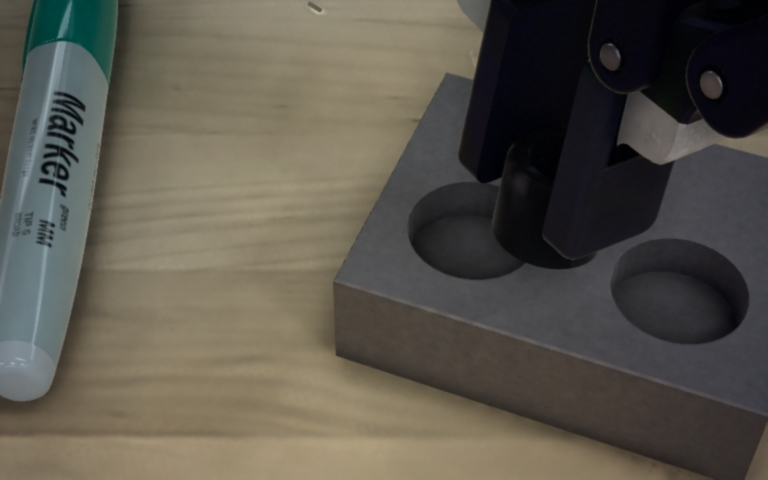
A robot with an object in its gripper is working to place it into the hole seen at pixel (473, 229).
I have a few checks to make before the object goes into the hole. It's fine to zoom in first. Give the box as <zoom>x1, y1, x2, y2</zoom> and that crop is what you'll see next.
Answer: <zoom>348, 60, 768, 480</zoom>
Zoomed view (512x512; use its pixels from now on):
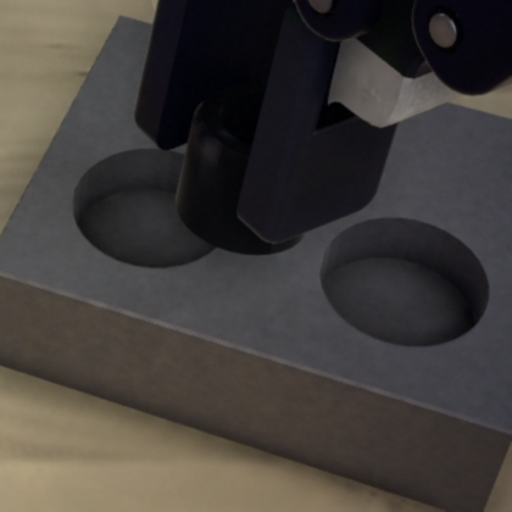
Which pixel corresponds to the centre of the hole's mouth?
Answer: x=152, y=206
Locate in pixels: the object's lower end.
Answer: x=242, y=209
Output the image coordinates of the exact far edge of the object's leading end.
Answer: x=245, y=167
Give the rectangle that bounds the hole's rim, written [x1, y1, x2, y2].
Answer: [72, 148, 233, 267]
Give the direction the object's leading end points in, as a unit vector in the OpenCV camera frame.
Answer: [-0.11, 0.74, 0.66]
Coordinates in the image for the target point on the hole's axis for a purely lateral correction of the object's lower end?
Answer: x=157, y=150
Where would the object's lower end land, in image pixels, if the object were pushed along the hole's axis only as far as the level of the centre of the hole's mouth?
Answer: x=234, y=265
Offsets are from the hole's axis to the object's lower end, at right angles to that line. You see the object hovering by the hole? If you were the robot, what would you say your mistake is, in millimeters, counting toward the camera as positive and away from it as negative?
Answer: +10.4 mm
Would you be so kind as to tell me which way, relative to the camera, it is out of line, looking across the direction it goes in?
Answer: Toward the camera
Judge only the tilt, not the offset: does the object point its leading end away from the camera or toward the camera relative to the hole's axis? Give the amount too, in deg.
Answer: toward, 8 degrees
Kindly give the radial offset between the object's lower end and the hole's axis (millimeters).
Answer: 17.4 mm
